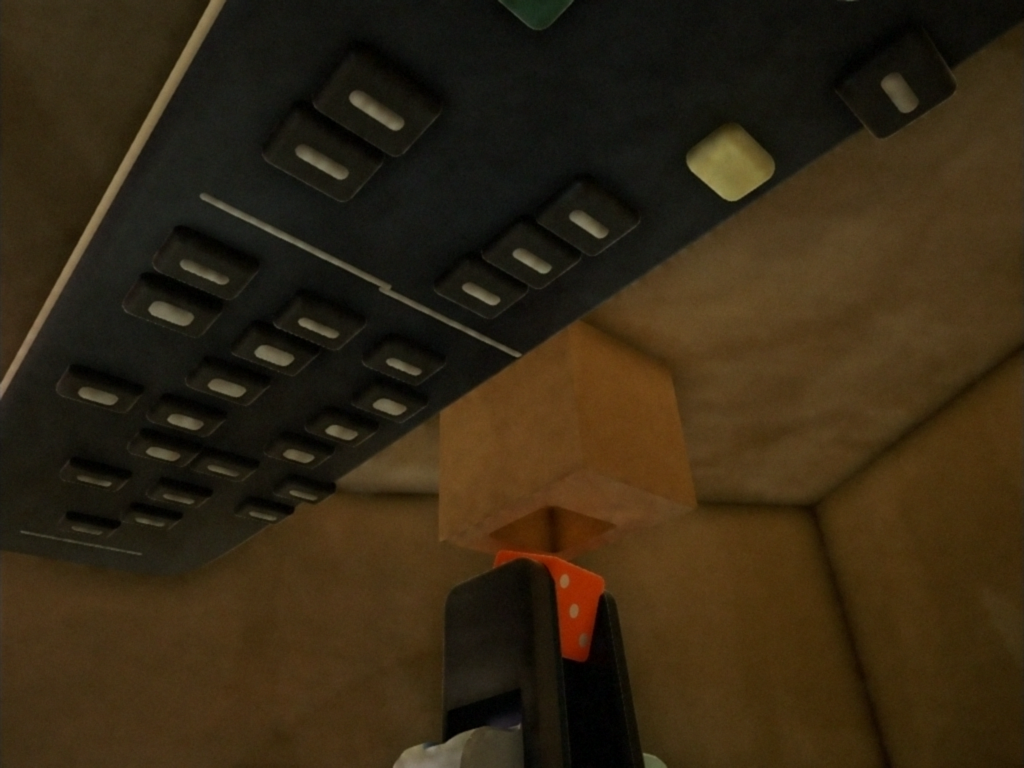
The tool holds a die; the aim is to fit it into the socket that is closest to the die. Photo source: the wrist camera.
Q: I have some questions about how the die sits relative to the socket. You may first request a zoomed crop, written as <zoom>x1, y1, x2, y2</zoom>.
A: <zoom>460, 410, 720, 670</zoom>
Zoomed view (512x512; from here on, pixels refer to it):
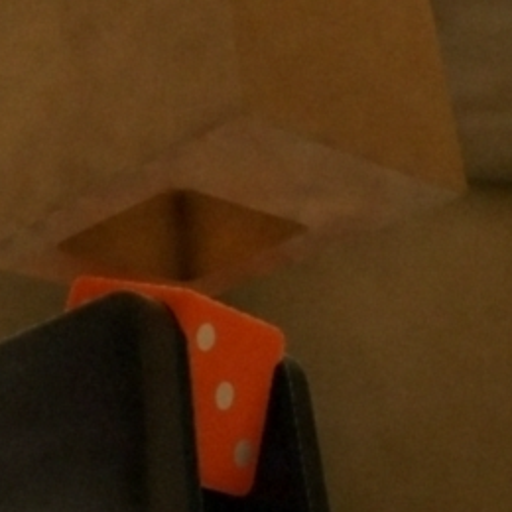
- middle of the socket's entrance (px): [181, 238]
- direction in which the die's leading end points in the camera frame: [0.25, -0.90, 0.35]
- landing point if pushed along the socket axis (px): [177, 258]
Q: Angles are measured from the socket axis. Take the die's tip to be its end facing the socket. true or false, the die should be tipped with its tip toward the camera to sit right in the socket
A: false
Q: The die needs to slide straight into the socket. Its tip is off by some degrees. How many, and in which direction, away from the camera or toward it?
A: 10.6 degrees, toward the camera.
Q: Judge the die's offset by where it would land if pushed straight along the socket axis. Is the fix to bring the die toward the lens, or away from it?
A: Toward the lens, 5.2 mm.
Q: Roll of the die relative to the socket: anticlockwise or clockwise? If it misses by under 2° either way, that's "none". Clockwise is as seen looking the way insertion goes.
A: clockwise
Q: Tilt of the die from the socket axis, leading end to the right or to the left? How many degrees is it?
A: 18.0° right
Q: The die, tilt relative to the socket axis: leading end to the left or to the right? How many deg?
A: 18.0° right
